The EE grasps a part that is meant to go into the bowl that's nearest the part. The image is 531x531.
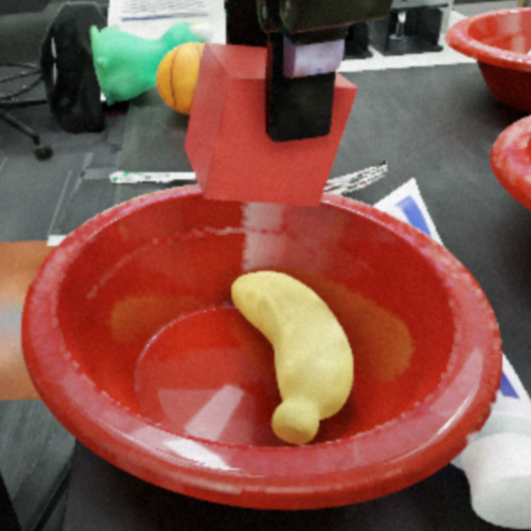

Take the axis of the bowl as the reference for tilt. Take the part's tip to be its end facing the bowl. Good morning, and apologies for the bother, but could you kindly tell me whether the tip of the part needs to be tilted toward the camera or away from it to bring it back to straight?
Away

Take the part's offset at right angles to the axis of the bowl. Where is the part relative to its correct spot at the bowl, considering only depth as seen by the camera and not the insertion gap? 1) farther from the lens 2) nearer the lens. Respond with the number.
1

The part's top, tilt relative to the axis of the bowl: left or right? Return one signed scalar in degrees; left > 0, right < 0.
-13

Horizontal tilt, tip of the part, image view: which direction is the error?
Left

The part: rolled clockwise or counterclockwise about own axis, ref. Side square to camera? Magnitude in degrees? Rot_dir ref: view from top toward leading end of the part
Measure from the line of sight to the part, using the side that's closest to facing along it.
21 degrees counterclockwise
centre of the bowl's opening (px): [244, 283]
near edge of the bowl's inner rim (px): [242, 444]
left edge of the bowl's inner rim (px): [64, 276]
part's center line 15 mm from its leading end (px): [255, 142]
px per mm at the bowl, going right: 2.6
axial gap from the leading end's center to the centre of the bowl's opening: 29.7 mm
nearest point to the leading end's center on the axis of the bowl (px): [245, 220]
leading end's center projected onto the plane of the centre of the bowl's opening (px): [245, 234]
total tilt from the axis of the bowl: 14 degrees
